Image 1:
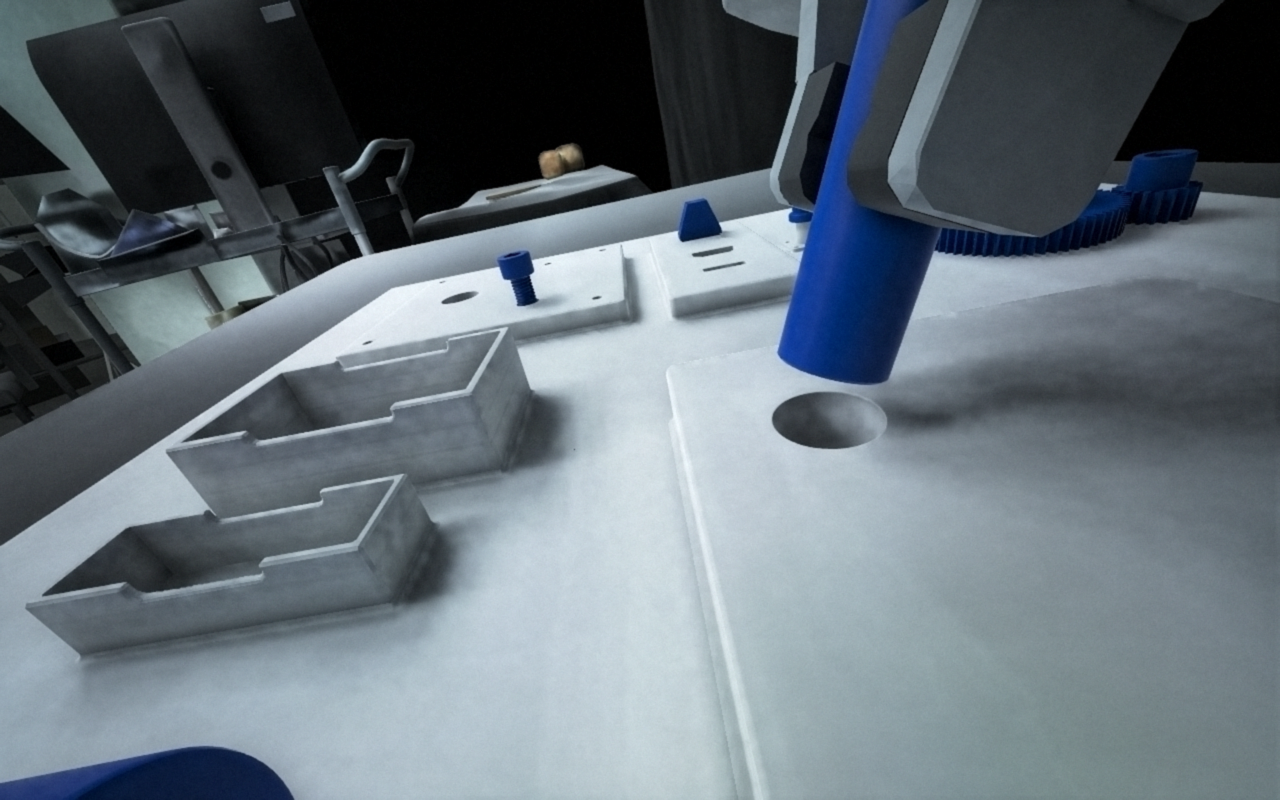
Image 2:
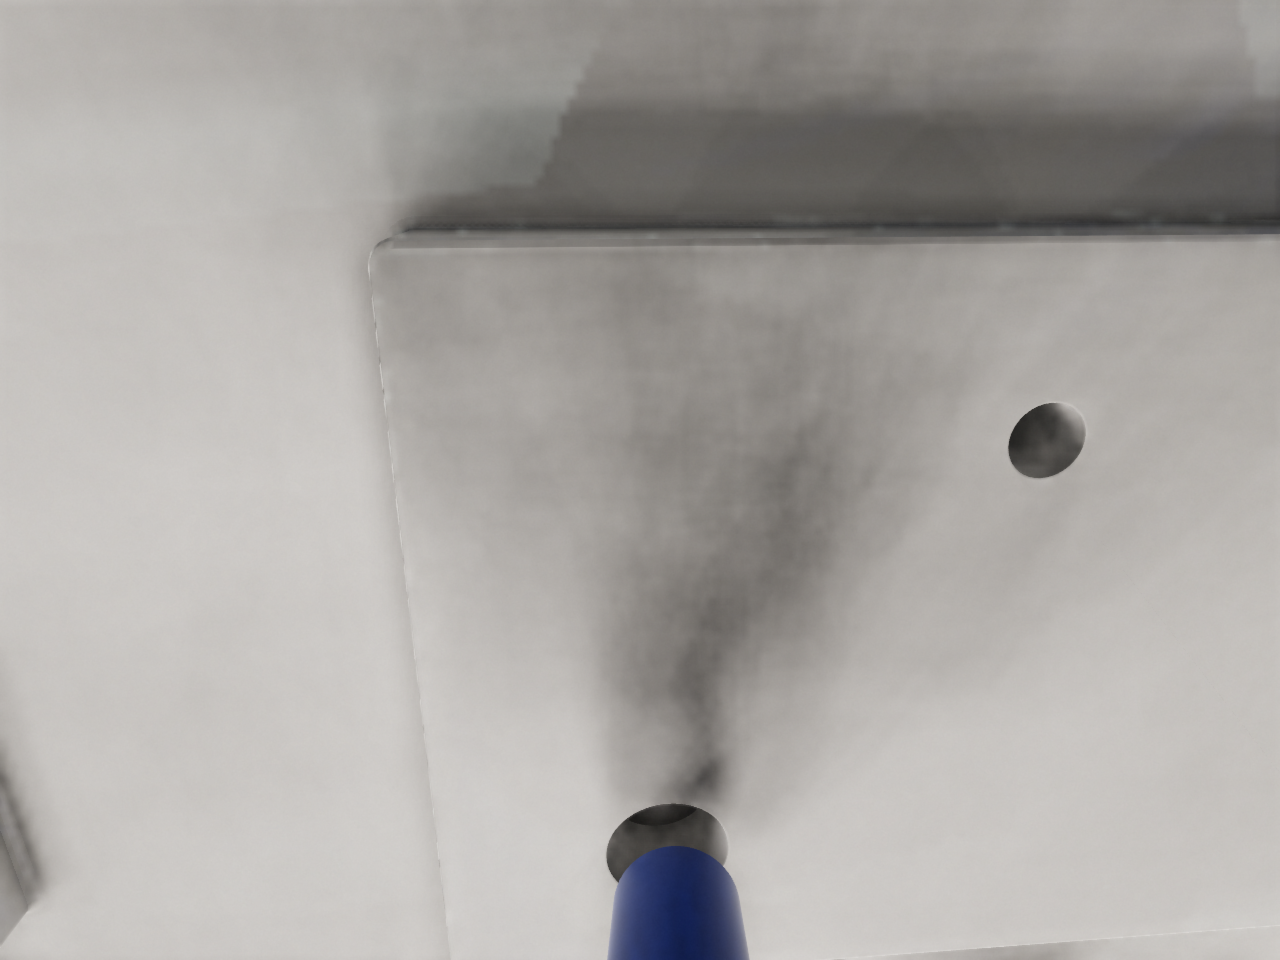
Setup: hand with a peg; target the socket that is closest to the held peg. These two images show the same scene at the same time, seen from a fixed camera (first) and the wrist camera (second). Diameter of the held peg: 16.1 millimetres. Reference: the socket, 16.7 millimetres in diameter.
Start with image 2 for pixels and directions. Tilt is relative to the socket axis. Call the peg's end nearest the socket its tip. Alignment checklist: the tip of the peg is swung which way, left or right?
right
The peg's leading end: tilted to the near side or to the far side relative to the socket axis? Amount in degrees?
19.5° to the far side
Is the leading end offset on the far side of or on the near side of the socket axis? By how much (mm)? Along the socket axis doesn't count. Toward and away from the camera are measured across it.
0.4 mm to the near side
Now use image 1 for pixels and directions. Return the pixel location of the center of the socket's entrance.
(827, 417)
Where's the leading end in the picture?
(830, 366)
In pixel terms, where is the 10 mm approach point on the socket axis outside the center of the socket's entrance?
(827, 360)
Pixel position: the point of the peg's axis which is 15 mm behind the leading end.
(861, 264)
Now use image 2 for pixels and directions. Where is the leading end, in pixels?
(676, 906)
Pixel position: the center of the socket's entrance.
(667, 852)
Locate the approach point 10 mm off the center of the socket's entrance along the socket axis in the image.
(676, 915)
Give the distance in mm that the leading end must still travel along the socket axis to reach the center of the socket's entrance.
9.0 mm
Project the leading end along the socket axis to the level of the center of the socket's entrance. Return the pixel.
(668, 850)
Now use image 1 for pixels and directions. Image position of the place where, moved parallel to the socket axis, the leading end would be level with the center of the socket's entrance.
(830, 416)
